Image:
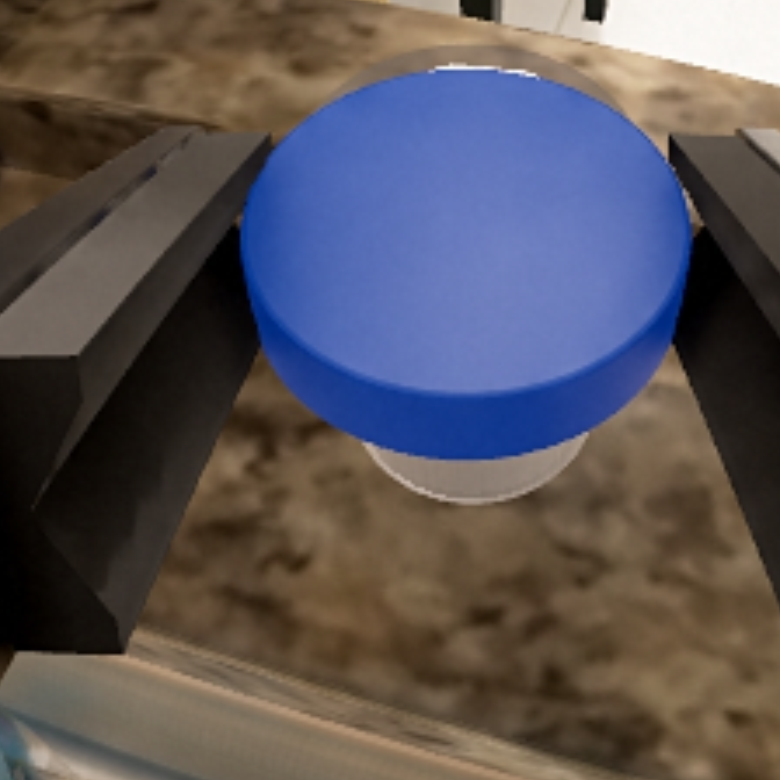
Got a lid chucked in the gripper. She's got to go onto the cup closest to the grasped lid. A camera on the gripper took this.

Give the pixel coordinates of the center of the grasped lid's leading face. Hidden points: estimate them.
x=466, y=277
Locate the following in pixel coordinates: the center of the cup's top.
x=468, y=170
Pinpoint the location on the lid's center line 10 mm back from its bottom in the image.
x=465, y=213
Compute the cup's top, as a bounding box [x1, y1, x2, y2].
[311, 63, 626, 296]
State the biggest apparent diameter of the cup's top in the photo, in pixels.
314 px
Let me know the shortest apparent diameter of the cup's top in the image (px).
231 px
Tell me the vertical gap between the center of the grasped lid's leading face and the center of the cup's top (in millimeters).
9.1 mm
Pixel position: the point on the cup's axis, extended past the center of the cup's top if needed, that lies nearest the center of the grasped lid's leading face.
x=467, y=118
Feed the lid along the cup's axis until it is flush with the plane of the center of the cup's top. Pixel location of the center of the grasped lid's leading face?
x=467, y=326
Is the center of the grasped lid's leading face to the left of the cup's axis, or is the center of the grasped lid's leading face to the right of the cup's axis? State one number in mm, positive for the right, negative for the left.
-0.6
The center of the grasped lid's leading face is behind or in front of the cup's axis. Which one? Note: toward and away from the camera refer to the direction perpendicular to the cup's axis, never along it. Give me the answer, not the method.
in front
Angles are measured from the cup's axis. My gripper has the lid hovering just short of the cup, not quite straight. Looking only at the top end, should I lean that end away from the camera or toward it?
Toward the camera.
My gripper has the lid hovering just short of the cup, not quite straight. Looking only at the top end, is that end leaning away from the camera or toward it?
Away from the camera.
